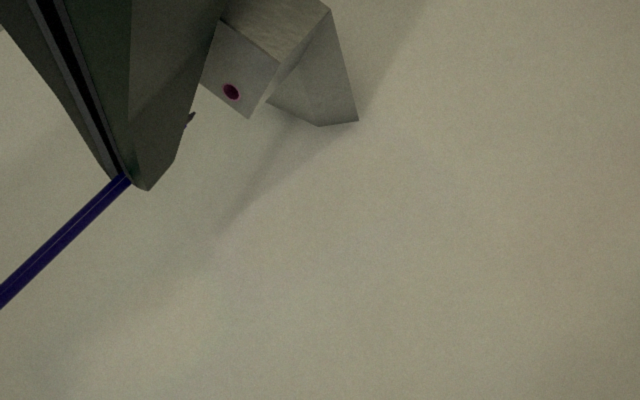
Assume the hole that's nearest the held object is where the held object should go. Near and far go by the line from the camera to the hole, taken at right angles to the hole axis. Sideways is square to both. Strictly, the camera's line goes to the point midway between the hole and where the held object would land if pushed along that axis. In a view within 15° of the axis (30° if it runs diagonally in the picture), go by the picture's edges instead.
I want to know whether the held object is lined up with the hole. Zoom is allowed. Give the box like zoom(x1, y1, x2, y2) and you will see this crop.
zoom(160, 50, 260, 150)
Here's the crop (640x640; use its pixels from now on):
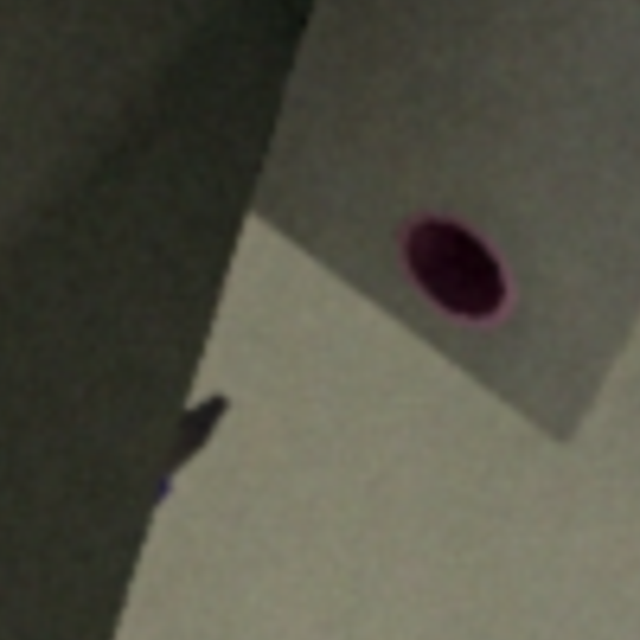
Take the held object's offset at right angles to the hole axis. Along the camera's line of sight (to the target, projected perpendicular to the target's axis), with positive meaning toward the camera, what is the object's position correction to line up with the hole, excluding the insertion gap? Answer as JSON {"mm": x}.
{"mm": 5.7}
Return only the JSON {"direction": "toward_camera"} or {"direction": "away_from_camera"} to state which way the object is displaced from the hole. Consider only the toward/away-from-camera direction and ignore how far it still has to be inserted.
{"direction": "away_from_camera"}
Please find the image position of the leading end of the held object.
(222, 400)
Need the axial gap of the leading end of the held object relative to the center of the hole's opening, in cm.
0.95
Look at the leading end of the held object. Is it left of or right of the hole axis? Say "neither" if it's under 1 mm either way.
Left
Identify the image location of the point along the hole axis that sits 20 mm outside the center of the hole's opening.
(195, 541)
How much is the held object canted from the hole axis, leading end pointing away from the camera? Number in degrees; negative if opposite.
-1
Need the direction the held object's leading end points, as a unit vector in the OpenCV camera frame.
[0.49, -0.63, 0.60]
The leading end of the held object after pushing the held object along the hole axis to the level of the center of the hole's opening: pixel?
(343, 276)
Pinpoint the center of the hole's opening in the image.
(455, 269)
